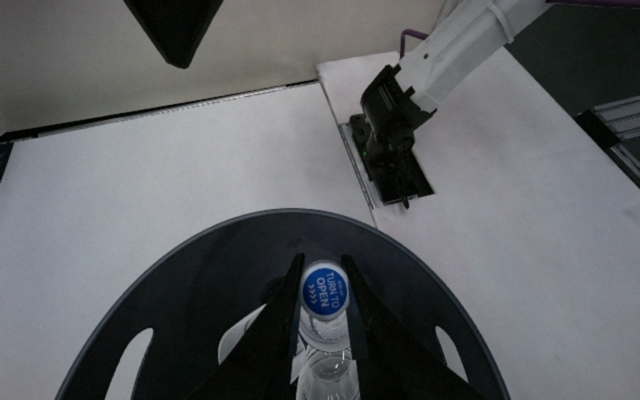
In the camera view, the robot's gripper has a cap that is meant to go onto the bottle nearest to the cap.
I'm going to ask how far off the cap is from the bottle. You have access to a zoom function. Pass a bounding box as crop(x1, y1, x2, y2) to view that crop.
crop(260, 190, 420, 350)
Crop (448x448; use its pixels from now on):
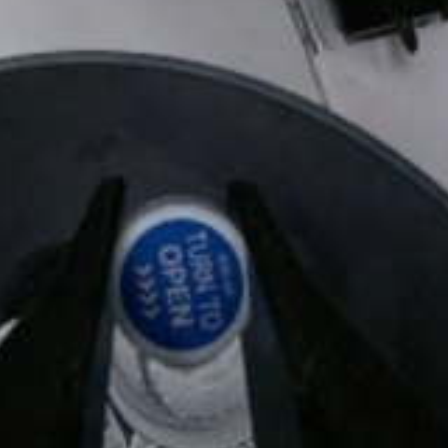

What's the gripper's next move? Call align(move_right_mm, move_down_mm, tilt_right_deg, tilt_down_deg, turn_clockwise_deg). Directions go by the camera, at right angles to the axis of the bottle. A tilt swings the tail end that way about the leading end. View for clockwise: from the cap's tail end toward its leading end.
align(5.9, 19.2, -1, -10, 0)
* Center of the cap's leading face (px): x=178, y=266
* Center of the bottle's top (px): x=205, y=359
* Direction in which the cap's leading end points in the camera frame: [-0.02, 0.21, 0.98]
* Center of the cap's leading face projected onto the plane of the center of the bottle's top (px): x=178, y=266
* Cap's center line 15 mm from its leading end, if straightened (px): x=180, y=267
